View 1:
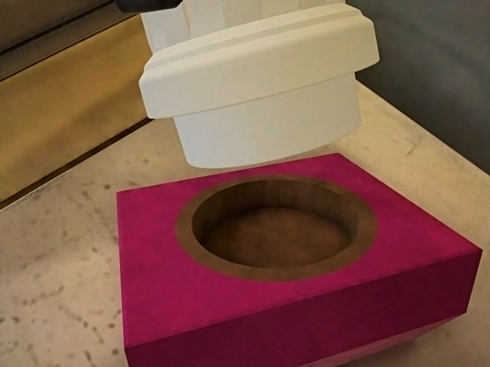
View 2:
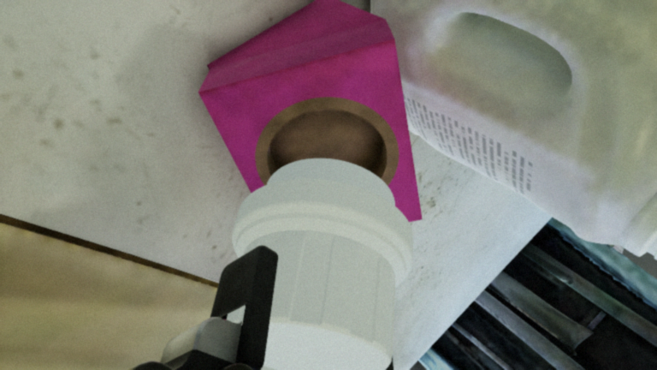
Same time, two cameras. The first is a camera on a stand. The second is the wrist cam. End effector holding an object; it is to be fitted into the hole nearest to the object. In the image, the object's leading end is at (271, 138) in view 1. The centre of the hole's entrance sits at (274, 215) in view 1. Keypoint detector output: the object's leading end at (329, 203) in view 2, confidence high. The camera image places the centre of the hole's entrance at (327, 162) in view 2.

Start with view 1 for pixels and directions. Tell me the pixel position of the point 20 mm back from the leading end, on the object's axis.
(258, 77)

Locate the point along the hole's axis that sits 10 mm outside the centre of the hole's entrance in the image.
(273, 191)

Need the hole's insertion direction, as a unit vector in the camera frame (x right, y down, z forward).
[0.05, 0.89, 0.44]

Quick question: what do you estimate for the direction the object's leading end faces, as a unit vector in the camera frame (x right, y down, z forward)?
[0.24, 0.93, 0.29]

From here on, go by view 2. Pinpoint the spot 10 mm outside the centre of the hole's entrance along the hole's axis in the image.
(327, 174)

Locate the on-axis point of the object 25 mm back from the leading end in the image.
(321, 252)

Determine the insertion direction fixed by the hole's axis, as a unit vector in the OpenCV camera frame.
[-0.03, -0.64, 0.77]

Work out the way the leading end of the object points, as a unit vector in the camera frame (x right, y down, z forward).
[0.13, -0.76, 0.63]

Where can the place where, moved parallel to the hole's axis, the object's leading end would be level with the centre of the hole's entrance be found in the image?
(327, 163)

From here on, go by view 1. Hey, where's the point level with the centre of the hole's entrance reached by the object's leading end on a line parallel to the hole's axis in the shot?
(273, 216)

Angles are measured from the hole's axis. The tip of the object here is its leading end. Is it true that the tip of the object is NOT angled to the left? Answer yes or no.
yes

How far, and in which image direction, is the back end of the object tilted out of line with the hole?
11° to the left

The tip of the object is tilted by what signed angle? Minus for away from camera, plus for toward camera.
+8°
